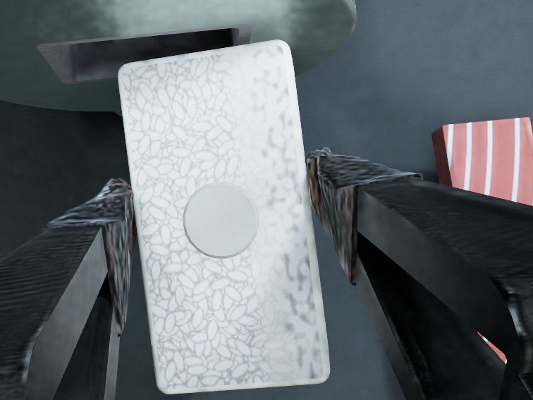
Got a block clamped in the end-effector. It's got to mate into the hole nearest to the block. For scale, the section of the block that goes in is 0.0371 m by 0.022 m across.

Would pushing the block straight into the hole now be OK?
Not yet. Swing the block's rear end 8 degrees closer to the camera, pivoting on its leading end. Twist it 10 degrees clockwise, as seen from its rear end. Shift the block 1.3 cm left. Then slide it straight in.
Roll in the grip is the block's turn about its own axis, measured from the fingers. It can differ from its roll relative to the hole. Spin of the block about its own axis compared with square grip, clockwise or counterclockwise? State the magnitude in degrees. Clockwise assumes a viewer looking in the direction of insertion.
10 degrees counterclockwise
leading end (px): (208,59)
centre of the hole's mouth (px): (150,56)
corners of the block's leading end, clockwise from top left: (115,63), (286,36), (290,56), (142,78)
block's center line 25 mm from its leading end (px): (222,170)
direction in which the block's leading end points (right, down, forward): [-0.13, -0.99, 0.01]
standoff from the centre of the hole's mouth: 0.2 cm
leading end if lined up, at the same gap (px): (151,65)
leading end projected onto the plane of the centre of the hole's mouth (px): (207,50)
